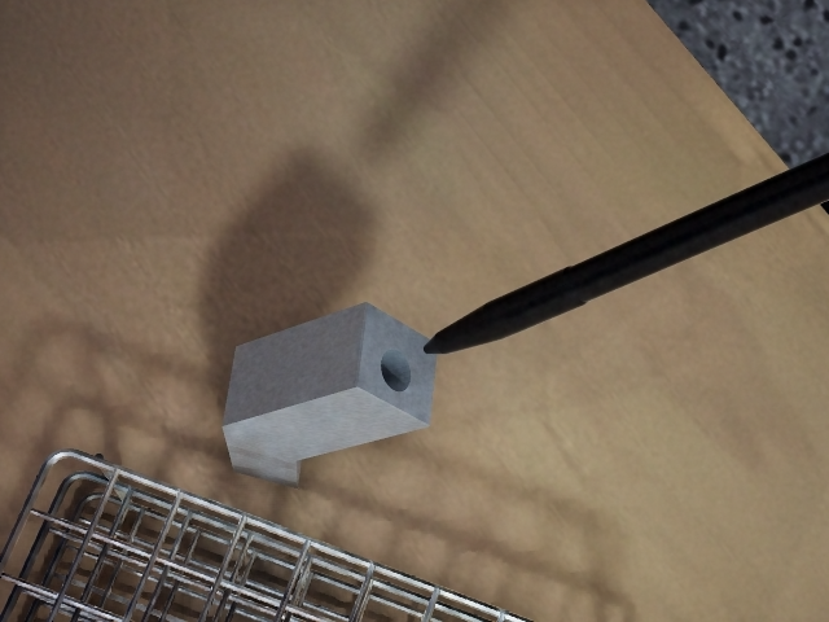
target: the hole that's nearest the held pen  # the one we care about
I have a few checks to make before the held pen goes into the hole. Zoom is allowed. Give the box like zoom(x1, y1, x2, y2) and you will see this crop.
zoom(360, 260, 560, 460)
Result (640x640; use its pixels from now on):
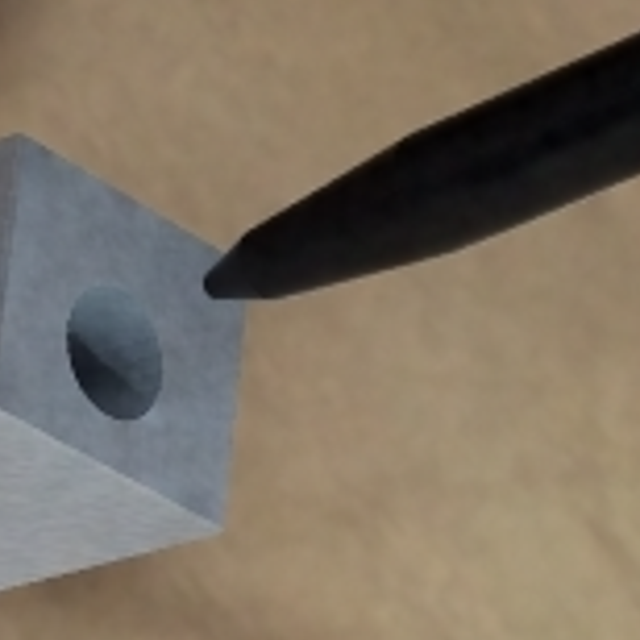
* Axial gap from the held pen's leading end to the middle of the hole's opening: 9.7 mm
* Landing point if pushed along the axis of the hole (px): (104, 320)
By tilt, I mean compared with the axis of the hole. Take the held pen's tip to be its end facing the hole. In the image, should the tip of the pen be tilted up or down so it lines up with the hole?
up
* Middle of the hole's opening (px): (115, 352)
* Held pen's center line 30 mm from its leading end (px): (557, 139)
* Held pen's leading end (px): (210, 287)
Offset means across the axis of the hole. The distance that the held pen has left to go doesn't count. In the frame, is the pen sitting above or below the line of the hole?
Above
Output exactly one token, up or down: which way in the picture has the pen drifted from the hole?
up
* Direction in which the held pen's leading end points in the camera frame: [-0.72, 0.33, 0.61]
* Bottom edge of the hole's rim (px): (135, 420)
